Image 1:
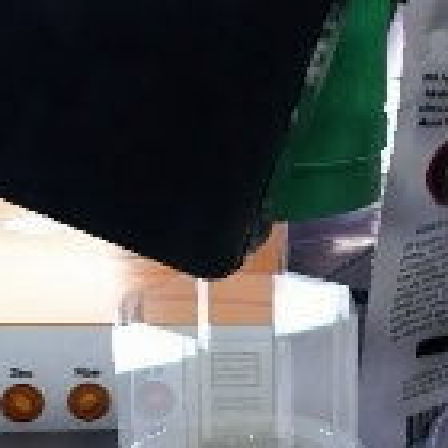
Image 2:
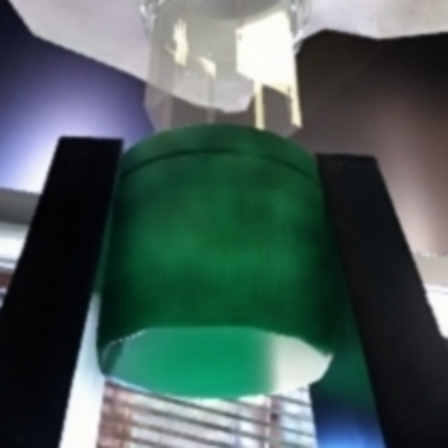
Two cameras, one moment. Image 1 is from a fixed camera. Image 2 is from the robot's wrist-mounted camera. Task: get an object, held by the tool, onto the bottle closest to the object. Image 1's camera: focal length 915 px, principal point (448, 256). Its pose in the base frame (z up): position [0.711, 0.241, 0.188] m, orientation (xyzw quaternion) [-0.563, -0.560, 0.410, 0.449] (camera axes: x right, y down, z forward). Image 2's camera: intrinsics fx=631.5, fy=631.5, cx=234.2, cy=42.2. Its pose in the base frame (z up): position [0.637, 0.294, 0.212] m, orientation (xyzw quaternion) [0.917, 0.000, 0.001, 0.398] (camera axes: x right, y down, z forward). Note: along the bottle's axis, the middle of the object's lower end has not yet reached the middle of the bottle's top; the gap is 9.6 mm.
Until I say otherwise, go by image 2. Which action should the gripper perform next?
It's lined up and straight, so slide it straight on.
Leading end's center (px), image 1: (229, 190)
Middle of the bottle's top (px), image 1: (239, 302)
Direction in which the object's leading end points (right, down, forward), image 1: [-0.05, 0.97, 0.25]
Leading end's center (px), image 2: (217, 184)
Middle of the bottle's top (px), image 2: (223, 116)
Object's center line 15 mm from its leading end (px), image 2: (214, 308)
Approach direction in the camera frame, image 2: [0.00, -0.73, 0.68]
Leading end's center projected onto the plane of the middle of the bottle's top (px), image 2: (218, 120)
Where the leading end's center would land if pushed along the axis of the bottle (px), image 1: (232, 300)
